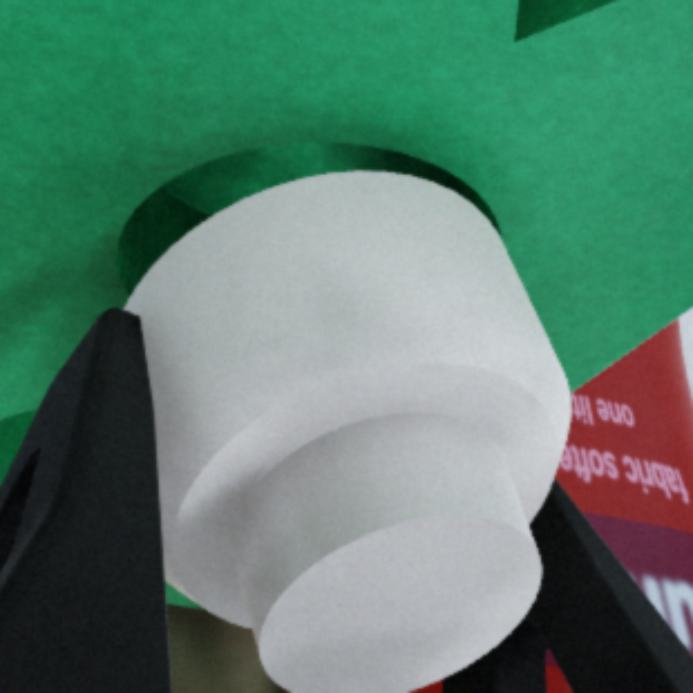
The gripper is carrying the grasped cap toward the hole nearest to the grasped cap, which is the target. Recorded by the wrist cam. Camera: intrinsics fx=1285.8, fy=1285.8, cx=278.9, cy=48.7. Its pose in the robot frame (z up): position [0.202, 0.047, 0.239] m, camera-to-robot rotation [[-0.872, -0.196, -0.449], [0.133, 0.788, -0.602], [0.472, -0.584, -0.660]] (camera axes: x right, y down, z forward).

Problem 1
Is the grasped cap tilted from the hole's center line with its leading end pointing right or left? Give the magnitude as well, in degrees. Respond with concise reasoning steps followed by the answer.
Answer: Leading end at (314, 337)
30 mm back along its center line: (389, 581)
If it were straight, that would be at (318, 623)
The difference has a component of 70.5 px right
At about 10.83 px/mm, that's 70.5 / 10.83 = 6.5 mm
Its back end leans asin(6.5 / 30) = 13° that way, so its leading end points left
=> 13° left
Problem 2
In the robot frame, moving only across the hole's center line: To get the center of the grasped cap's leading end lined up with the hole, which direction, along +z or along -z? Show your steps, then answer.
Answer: Move right ≈ -0.6 mm, along [-0.86, 0.13, 0.49]
Move farther from the camera ≈ 6.5 mm, along [-0.49, 0.08, -0.87]
z: -0.6 × 0.49 + 6.5 × -0.87 = -5.9 mm
=> -z
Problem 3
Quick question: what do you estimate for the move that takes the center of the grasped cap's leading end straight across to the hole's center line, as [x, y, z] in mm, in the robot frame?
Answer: [-2.7, 0.4, -6.0]
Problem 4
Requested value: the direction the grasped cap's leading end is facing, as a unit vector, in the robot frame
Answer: [-0.07, -0.95, -0.31]
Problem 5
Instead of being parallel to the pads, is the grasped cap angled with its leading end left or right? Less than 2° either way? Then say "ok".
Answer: left
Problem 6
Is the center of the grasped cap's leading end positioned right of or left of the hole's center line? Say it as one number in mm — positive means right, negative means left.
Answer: 0.6
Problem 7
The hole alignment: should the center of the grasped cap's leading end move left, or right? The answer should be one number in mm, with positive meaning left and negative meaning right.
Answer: 0.6
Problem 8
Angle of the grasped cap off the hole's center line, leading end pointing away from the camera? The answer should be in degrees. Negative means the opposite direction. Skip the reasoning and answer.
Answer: 13
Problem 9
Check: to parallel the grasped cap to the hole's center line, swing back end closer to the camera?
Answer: no
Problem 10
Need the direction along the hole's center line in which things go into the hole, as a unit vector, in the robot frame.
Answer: [-0.15, -0.99, 0.00]
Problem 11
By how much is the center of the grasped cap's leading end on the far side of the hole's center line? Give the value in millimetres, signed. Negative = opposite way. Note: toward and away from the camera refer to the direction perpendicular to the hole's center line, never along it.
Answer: -6.5
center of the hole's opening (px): (307, 263)
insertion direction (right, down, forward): [0.00, -0.75, 0.66]
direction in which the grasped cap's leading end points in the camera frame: [-0.21, -0.56, 0.81]
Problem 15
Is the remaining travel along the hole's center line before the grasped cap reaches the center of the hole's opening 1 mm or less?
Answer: no
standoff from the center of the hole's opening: 13.6 mm
